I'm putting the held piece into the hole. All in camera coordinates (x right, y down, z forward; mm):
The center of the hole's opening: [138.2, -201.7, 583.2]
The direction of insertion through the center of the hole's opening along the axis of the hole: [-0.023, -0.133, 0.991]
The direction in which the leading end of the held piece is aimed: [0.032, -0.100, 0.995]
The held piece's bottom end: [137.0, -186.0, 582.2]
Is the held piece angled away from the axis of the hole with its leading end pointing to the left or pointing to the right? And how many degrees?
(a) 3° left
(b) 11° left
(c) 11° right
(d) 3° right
d
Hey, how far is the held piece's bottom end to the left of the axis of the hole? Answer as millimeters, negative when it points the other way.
1.3
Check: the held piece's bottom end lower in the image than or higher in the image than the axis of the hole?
lower
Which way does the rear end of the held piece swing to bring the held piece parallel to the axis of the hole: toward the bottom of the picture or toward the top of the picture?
down
